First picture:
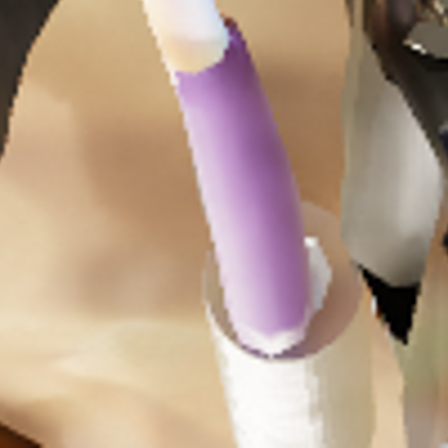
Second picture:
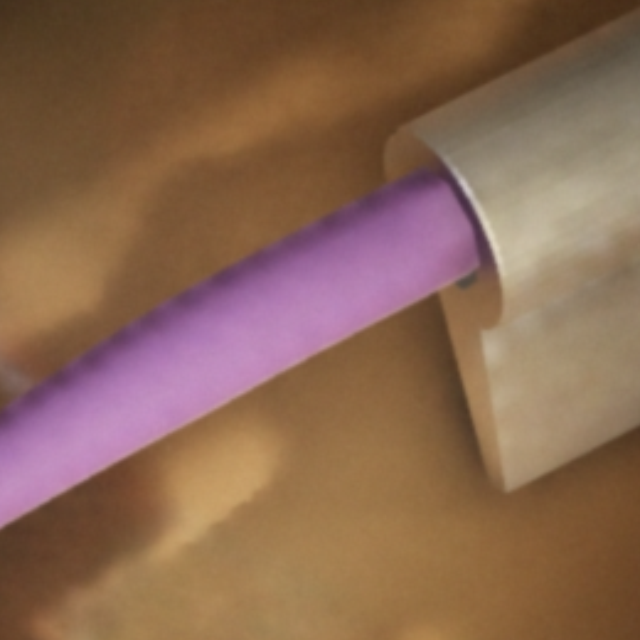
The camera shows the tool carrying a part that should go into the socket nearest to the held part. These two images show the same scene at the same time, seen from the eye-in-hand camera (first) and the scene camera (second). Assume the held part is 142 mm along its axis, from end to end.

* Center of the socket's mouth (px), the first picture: [283, 275]
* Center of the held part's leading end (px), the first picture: [271, 308]
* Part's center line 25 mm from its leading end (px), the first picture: [255, 217]
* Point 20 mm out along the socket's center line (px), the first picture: [273, 204]
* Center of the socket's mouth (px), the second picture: [440, 232]
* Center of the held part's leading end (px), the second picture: [447, 220]
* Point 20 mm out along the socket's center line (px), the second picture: [280, 312]
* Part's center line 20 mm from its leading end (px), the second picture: [280, 306]
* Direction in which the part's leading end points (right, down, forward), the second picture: [0.89, -0.46, 0.03]
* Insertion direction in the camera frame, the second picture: [0.89, -0.45, 0.04]
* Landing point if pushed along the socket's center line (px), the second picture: [452, 217]
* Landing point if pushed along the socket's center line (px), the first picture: [271, 310]

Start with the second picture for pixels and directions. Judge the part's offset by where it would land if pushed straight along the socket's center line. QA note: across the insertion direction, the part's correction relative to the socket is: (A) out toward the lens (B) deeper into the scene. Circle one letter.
B

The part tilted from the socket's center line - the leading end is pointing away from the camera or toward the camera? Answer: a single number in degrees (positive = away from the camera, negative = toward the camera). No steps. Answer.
0

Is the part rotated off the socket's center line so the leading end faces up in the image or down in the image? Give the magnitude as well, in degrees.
Up, 1 degree

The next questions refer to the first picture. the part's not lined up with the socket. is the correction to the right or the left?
to the right
